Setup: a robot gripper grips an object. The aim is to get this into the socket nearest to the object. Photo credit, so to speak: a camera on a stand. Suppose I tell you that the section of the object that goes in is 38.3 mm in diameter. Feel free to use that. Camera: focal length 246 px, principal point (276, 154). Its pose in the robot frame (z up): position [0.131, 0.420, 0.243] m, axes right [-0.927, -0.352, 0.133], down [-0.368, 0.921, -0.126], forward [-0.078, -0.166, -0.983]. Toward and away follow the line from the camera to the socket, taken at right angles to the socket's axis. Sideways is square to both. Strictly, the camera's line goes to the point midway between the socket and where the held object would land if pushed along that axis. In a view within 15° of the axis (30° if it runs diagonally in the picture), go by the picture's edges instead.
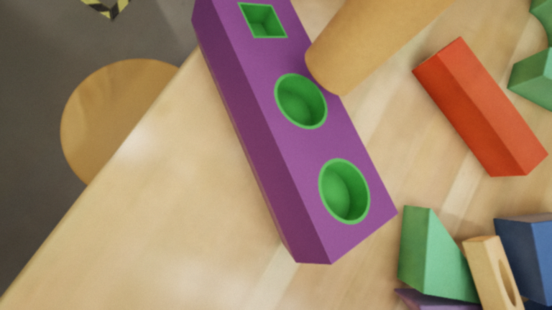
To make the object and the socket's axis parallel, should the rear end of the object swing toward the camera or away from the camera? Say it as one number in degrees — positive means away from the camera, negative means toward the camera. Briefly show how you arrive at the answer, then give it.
Leading end at (327, 72)
50 mm back along its center line: (396, 1)
If it were straight, that would be at (394, 7)
The difference has a component of 5.9 px away from the camera
At about 0.83 px/mm, that's 5.9 / 0.83 = 7.1 mm
Its rear end leans asin(7.1 / 50) = 8° that way, so its leading end points toward the camera
Final answer: -8
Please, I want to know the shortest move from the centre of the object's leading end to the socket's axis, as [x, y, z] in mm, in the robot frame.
[-0.1, 4.0, 1.4]
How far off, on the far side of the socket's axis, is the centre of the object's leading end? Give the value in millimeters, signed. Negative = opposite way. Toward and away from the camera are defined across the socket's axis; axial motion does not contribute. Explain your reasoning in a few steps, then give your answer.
Leading end at (327, 72), socket at (302, 100)
Gap along the axis ≈ 28.7 mm
Pushed straight in, it lands at (303, 96)
Its miss has a component of 3.7 px away from the camera
Scale that way ≈ 0.95 px/mm
Offset = 3.7 / 0.95 = 3.9 mm
Final answer: 3.9
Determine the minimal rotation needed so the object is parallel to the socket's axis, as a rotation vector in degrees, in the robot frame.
[-8, 2, -1]
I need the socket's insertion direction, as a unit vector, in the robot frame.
[0.23, 0.33, -0.91]
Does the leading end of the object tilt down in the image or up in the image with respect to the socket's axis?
down
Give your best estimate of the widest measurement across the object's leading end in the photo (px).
60 px
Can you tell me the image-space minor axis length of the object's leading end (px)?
29 px
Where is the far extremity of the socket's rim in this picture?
(315, 87)
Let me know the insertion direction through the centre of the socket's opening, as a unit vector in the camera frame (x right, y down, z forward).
[-0.45, 0.34, 0.83]
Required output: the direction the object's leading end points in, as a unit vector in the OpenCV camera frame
[-0.51, 0.44, 0.74]
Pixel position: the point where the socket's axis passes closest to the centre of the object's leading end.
(326, 76)
